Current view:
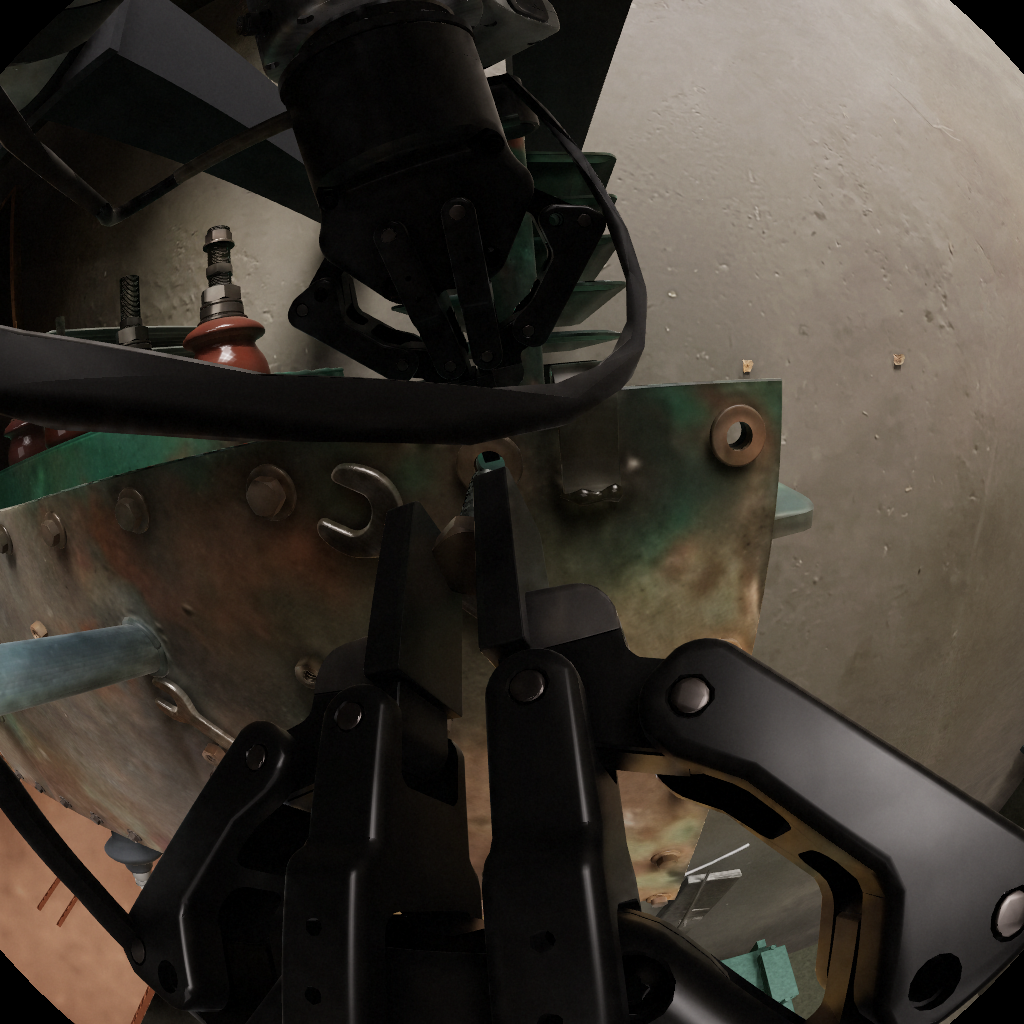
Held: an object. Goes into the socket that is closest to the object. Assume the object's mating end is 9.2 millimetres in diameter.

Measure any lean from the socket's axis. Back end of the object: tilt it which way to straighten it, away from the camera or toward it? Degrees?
Toward the camera, 2°
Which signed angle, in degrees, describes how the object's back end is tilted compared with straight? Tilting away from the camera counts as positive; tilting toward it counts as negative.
+2°
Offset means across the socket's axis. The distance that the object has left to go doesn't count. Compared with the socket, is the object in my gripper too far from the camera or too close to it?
It's too close to the camera.
